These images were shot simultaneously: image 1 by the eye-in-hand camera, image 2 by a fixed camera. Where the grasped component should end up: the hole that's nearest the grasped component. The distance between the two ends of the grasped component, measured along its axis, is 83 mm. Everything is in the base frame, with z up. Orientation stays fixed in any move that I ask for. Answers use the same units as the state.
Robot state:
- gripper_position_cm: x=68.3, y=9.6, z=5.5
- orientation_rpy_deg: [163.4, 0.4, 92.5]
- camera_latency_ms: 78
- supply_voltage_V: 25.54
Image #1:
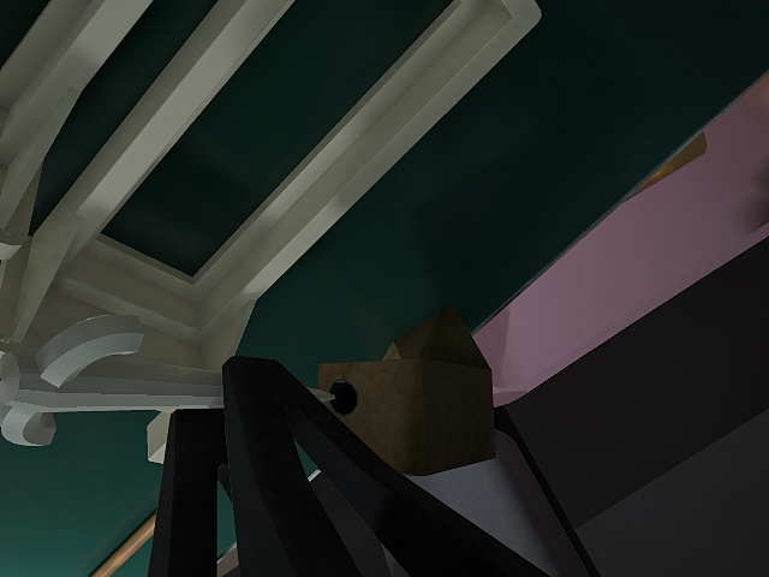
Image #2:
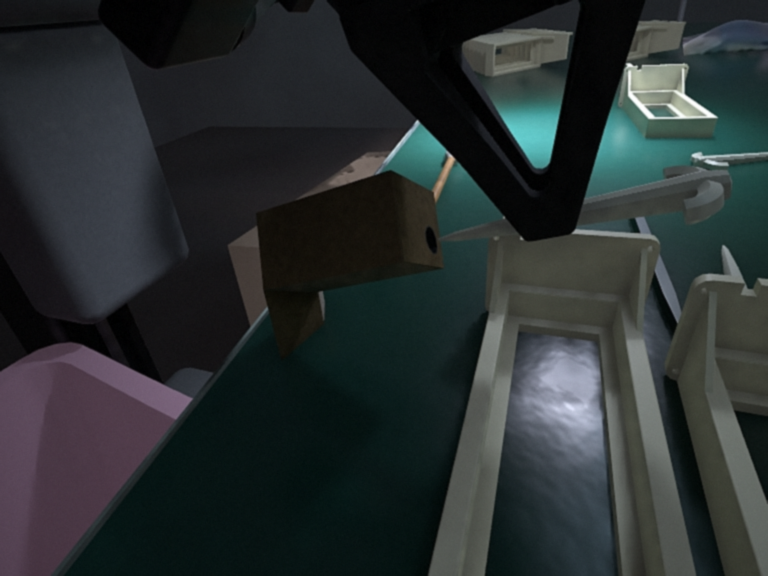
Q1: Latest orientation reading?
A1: [163.4, 0.4, 92.5]

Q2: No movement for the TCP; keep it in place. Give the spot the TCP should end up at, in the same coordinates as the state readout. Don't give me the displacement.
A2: x=68.3, y=9.6, z=5.5
